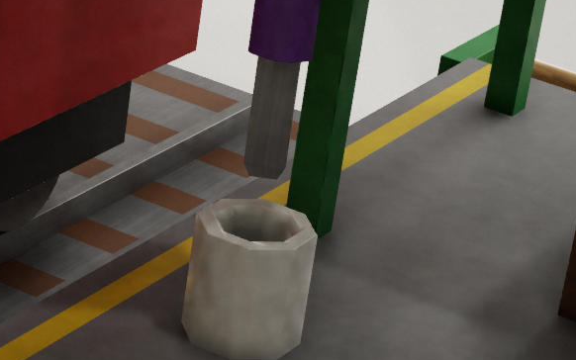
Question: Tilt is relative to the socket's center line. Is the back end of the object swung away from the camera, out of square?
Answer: Yes
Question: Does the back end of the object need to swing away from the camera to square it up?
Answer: No
